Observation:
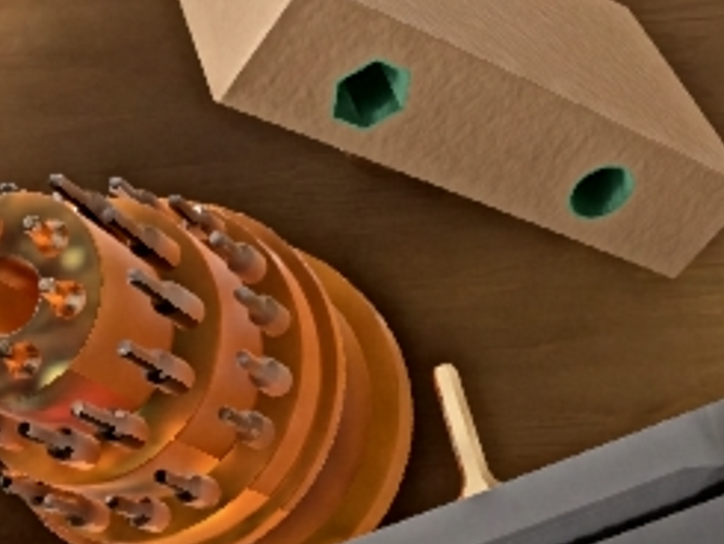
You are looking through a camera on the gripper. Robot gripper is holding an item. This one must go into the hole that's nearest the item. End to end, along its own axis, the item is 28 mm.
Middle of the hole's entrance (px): [370, 95]
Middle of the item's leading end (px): [441, 365]
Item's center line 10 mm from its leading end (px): [477, 483]
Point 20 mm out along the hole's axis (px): [436, 236]
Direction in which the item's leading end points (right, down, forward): [-0.28, -0.91, 0.31]
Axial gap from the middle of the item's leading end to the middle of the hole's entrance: 33 mm
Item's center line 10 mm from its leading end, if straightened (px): [483, 461]
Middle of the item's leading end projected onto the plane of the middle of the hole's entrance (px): [331, 109]
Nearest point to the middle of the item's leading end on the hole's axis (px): [488, 347]
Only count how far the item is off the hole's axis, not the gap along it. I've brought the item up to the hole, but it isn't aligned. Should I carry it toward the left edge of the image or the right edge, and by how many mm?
The right edge, 4 mm
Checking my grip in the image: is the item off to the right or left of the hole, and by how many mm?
Left, 4 mm
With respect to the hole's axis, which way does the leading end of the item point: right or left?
Right
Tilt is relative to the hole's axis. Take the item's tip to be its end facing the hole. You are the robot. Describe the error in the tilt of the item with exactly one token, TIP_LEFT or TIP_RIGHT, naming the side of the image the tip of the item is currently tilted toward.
TIP_RIGHT
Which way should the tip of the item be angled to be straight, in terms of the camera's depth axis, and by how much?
Away from the camera, 20.3°
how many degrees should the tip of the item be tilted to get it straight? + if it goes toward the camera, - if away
-20.3°
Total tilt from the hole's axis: 21.3°
